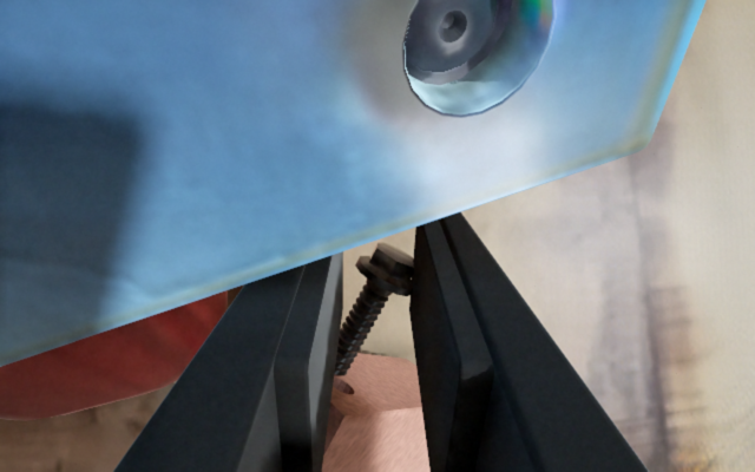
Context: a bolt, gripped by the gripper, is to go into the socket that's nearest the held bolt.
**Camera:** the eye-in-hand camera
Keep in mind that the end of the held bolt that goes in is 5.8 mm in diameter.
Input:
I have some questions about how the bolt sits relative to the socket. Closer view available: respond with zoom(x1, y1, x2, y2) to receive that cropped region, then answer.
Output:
zoom(270, 240, 460, 430)
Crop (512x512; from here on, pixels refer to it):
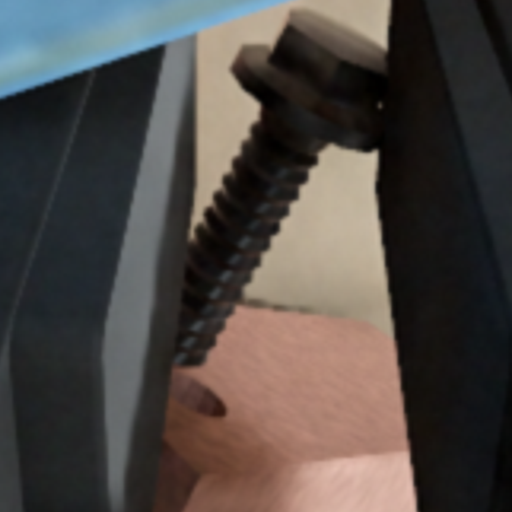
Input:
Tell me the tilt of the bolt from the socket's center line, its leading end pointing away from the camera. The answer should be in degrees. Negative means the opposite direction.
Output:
13
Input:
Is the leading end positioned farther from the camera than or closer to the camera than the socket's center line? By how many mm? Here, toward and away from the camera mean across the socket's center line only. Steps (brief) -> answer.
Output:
Leading end at (170, 349), socket at (191, 392)
Gap along the axis ≈ 2.7 mm
Pushed straight in, it lands at (153, 381)
Its miss has a component of 8.6 px closer to the camera
Scale that way ≈ 4.45 px/mm
Offset = 8.6 / 4.45 = 1.9 mm
=> closer, 1.9 mm
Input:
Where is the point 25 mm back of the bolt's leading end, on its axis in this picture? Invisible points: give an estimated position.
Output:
(324, 72)
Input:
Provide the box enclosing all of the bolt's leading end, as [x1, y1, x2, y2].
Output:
[136, 324, 203, 375]
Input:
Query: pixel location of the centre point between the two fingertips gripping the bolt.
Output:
(291, 57)
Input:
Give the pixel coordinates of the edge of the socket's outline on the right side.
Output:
(227, 413)
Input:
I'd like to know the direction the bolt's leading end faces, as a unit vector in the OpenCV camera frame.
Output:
[-0.46, 0.86, 0.19]
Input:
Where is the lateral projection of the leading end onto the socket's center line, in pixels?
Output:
(207, 361)
